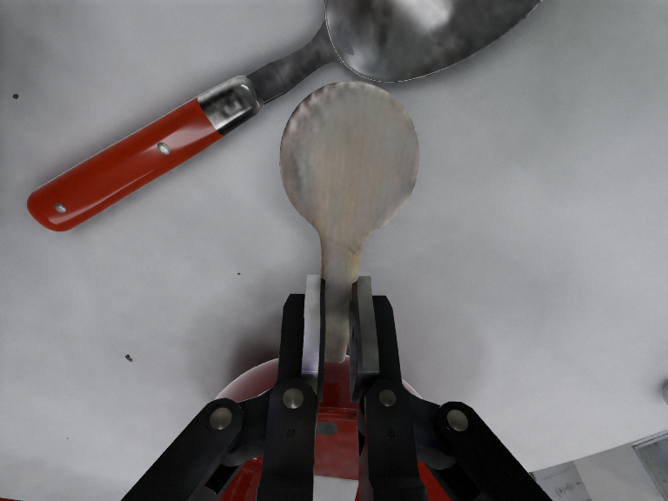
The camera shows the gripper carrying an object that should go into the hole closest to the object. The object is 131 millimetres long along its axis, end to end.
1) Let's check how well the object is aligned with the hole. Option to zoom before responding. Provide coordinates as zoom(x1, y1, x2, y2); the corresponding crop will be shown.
zoom(200, 200, 470, 470)
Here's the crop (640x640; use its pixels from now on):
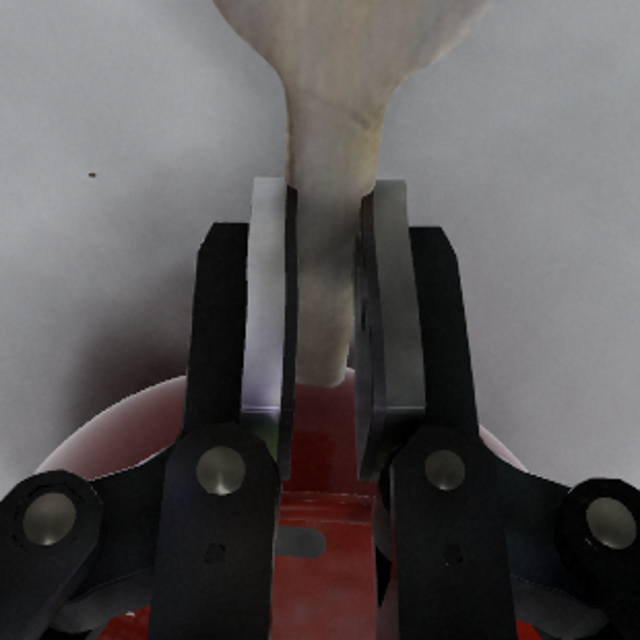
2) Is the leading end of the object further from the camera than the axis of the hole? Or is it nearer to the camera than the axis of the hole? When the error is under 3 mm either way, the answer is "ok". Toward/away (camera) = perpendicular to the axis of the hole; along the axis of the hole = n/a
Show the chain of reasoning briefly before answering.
Leading end at [308, 374], hole at [291, 540]
Gap along the axis ≈ 44.9 mm
Pushed straight in, it lands at [296, 501]
Its miss has a component of 40.0 px further from the camera
Scale that way ≈ 4.34 px/mm
Offset = 40.0 / 4.34 = 9.2 mm
Final answer: Further
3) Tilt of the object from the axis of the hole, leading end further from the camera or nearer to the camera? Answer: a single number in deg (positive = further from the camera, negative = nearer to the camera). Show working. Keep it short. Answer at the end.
Leading end at [308, 374]
50 mm back along its center line: [323, 232]
If it were straight, that would be at [327, 179]
The difference has a component of 47.3 px nearer to the camera
At about 4.34 px/mm, that's 47.3 / 4.34 = 10.9 mm
Its back end leans asin(10.9 / 50) = 13° that way, so its leading end points further from the camera
Final answer: 13
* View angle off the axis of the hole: 28 deg
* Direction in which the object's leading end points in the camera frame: [-0.05, 0.64, 0.77]
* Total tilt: 13 deg
